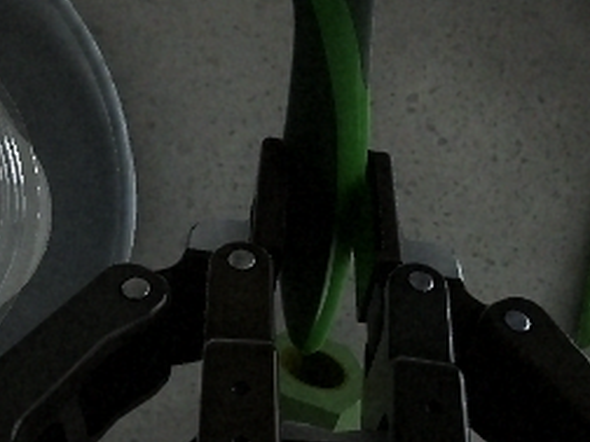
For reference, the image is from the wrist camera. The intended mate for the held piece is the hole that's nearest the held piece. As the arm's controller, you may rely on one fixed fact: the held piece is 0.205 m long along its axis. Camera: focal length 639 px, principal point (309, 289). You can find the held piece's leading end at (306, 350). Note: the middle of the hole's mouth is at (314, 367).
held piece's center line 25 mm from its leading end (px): (312, 280)
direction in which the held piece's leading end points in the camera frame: [-0.06, 0.80, 0.59]
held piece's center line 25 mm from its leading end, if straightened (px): (335, 280)
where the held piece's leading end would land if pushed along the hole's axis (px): (301, 364)

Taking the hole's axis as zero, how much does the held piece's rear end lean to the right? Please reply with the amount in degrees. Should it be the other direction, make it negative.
-13.4

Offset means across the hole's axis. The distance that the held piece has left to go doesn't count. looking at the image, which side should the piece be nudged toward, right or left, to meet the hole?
right

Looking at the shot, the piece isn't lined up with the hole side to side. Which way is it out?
Left

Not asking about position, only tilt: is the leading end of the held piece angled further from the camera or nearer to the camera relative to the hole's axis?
further

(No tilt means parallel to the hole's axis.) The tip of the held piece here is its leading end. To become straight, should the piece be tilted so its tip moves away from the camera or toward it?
It should be tilted so its tip moves toward the camera.

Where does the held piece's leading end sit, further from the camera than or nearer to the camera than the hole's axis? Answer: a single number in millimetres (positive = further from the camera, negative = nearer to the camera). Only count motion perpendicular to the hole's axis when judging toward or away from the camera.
-1.2
